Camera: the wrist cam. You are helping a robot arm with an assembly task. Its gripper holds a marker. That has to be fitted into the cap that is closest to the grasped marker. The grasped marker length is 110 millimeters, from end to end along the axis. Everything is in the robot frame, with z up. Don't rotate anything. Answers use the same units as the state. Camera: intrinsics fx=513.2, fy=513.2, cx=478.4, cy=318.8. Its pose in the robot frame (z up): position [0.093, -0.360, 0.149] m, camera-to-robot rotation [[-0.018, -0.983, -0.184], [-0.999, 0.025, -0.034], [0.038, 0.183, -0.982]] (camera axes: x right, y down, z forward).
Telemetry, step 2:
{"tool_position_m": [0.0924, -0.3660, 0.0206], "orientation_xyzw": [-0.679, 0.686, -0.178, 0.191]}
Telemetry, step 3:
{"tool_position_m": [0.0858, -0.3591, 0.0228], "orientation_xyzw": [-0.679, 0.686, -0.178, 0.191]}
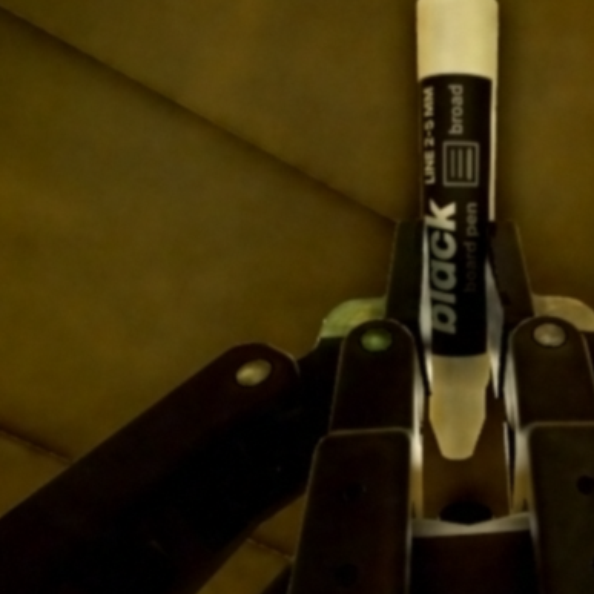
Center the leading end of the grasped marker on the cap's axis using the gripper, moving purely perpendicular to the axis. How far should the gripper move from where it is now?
[-0.0001, -0.0025, -0.0018]
